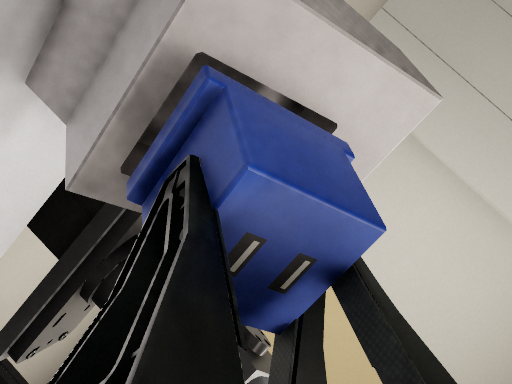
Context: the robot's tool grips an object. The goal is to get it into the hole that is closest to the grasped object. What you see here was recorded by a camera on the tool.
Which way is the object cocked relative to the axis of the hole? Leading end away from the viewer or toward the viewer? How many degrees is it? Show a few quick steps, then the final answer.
Leading end at [238, 162]
30 mm back along its center line: [256, 227]
If it were straight, that would be at [263, 232]
The difference has a component of 7.0 px toward the viewer
At about 2.41 px/mm, that's 7.0 / 2.41 = 2.9 mm
Its rear end leans asin(2.9 / 30) = 6° that way, so its leading end points away from the viewer
So: Away, 6°
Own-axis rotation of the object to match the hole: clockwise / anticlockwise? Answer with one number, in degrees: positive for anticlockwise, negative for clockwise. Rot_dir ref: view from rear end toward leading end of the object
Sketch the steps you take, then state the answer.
Across its leading end, its midline runs from [200, 213] to [282, 105]
Matched to the hole, that would run from [199, 212] to [282, 105]
So it's rolled about 0°
So: 0
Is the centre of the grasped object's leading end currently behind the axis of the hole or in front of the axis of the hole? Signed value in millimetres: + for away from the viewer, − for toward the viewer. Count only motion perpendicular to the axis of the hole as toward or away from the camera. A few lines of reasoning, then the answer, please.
Leading end at [238, 162], hole at [231, 147]
Gap along the axis ≈ 8.5 mm
Pushed straight in, it lands at [233, 145]
Its miss has a component of 1.5 px toward the viewer
Scale that way ≈ 2.38 px/mm
Offset = 1.5 / 2.38 = 0.6 mm
So: -0.6
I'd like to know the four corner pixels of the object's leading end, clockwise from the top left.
[203, 61], [348, 142], [265, 238], [124, 183]
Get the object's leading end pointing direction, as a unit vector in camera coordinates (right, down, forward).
[-0.18, -0.62, 0.76]
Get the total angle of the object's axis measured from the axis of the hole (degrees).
6°
